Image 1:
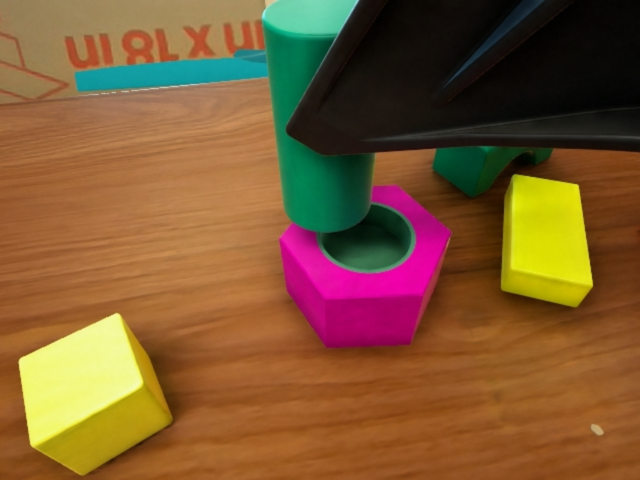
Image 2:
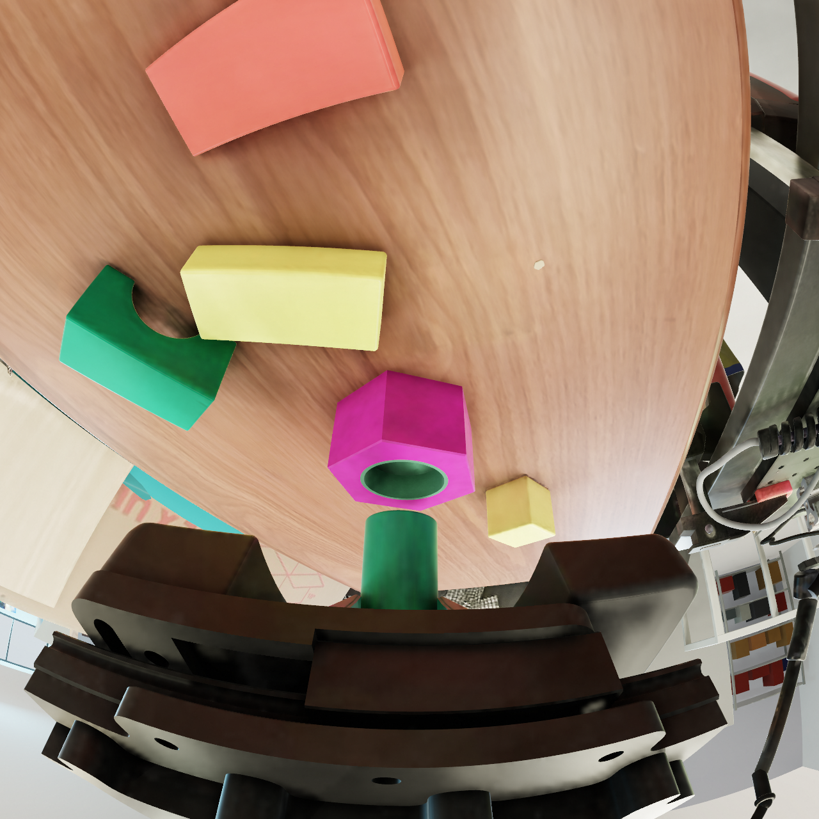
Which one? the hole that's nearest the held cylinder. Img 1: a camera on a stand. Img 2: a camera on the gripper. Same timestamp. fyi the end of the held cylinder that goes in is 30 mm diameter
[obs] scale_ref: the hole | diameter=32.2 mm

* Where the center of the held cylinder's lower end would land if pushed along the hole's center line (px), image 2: (402, 496)
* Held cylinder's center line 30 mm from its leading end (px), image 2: (399, 593)

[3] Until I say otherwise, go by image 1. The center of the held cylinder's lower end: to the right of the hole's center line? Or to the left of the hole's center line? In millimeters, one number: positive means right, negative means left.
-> -13.8

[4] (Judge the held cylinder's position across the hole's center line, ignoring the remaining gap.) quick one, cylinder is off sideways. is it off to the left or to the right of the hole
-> to the left
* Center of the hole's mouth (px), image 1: (365, 234)
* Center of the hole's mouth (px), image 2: (404, 481)

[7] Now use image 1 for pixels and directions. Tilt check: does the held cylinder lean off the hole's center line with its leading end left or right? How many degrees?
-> 0 deg

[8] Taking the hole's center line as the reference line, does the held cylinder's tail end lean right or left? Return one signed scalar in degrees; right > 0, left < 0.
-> 0
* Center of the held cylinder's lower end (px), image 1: (326, 202)
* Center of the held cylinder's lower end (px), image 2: (401, 522)
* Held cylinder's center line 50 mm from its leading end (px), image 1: (322, 55)
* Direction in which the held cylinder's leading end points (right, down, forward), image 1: [0.03, 0.67, 0.74]
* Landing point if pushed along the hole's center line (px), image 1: (327, 227)
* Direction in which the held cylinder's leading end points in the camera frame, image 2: [0.02, -0.81, 0.59]
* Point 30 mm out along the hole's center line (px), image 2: (401, 553)

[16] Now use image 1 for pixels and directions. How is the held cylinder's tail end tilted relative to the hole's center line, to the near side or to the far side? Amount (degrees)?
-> 0 deg

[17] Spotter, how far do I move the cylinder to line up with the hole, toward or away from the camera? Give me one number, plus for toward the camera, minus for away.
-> +3.0 mm

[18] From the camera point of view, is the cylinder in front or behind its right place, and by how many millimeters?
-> Behind, 3.0 mm
